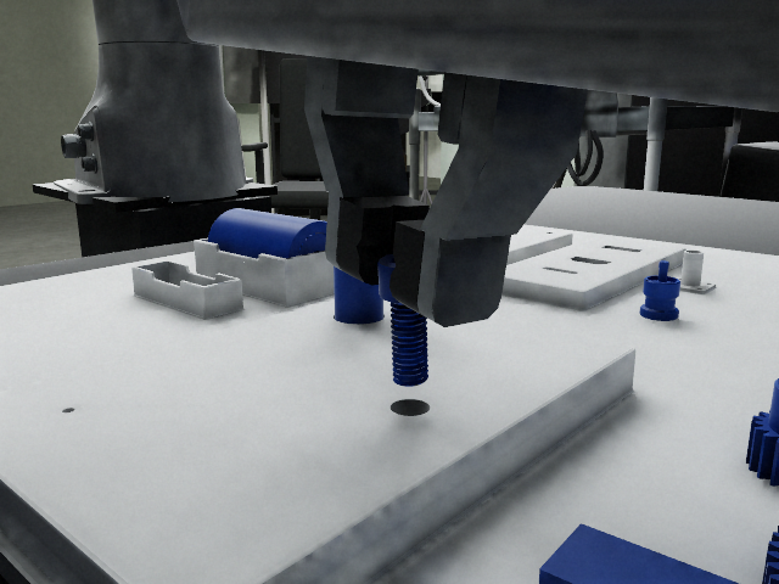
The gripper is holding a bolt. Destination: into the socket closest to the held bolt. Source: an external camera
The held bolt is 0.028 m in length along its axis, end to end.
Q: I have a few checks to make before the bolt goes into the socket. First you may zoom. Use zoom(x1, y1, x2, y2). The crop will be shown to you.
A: zoom(300, 300, 470, 470)
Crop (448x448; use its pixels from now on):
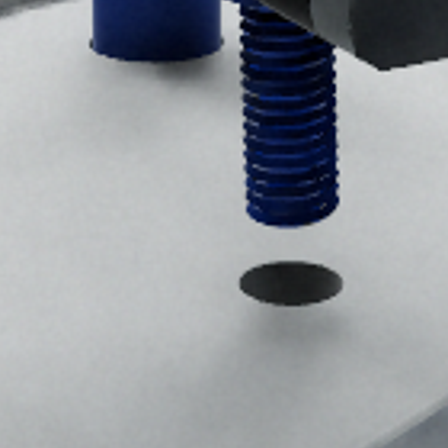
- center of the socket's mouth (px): (291, 282)
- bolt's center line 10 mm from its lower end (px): (289, 101)
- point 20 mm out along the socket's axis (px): (292, 63)
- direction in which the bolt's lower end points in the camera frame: [0.04, 0.95, 0.31]
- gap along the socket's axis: 7.0 mm
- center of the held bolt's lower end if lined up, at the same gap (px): (291, 206)
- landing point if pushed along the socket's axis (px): (292, 284)
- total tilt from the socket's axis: 4°
